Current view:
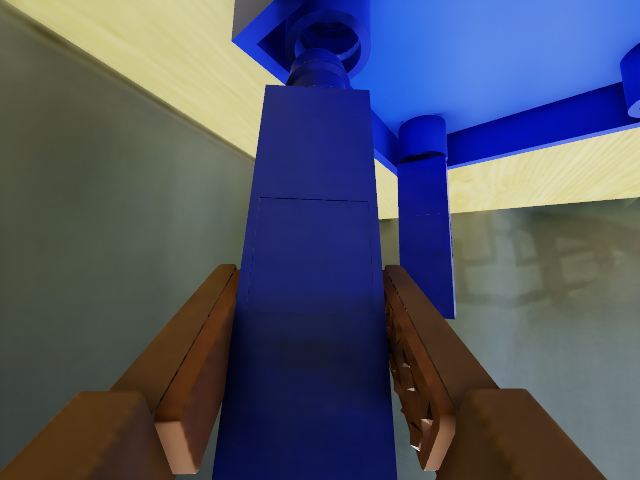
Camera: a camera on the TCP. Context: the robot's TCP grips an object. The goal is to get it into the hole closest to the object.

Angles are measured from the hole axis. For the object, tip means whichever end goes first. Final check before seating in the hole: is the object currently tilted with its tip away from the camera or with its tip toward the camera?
It is tilted with its tip 13° away from the camera.

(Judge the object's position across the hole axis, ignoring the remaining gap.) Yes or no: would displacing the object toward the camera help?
Yes

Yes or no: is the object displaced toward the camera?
No

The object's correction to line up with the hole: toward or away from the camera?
Toward

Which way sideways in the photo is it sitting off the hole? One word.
left

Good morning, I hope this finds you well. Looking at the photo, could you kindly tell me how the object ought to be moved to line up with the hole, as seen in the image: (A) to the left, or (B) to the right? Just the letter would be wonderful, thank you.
B
